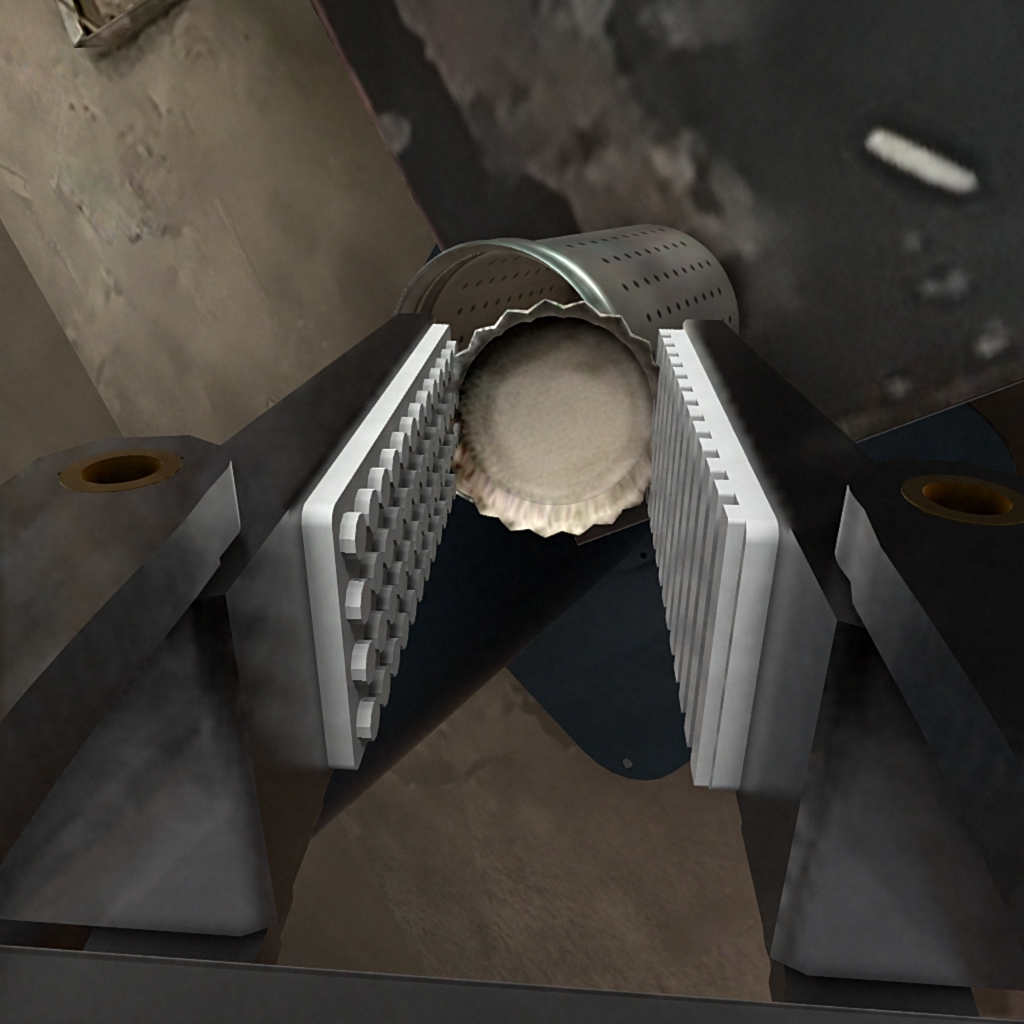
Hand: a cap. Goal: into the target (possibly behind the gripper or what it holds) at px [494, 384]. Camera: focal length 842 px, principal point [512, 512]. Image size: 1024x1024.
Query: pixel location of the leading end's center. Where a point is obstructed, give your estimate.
[555, 411]
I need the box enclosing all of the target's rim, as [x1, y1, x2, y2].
[390, 245, 615, 510]
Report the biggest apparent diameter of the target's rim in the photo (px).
271 px
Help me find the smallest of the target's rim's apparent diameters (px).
218 px
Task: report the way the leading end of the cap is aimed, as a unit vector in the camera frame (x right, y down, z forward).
[0.07, -0.40, 0.91]
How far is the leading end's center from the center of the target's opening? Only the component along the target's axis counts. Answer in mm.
5.4 mm
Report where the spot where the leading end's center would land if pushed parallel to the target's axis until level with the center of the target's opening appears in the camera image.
[575, 401]
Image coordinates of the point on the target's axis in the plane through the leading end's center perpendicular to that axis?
[471, 393]
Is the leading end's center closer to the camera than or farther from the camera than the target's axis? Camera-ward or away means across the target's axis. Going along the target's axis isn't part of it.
closer
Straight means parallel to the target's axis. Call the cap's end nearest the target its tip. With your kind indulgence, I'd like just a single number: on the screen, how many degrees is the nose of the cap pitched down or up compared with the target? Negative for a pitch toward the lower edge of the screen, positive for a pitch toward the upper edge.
+13°
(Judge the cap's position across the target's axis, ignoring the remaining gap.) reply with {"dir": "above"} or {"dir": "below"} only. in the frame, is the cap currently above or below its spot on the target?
{"dir": "below"}
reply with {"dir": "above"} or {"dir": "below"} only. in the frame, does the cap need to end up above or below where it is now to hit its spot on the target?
{"dir": "above"}
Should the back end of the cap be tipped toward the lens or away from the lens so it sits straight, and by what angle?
Away from the lens, 24°
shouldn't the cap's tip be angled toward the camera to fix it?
yes
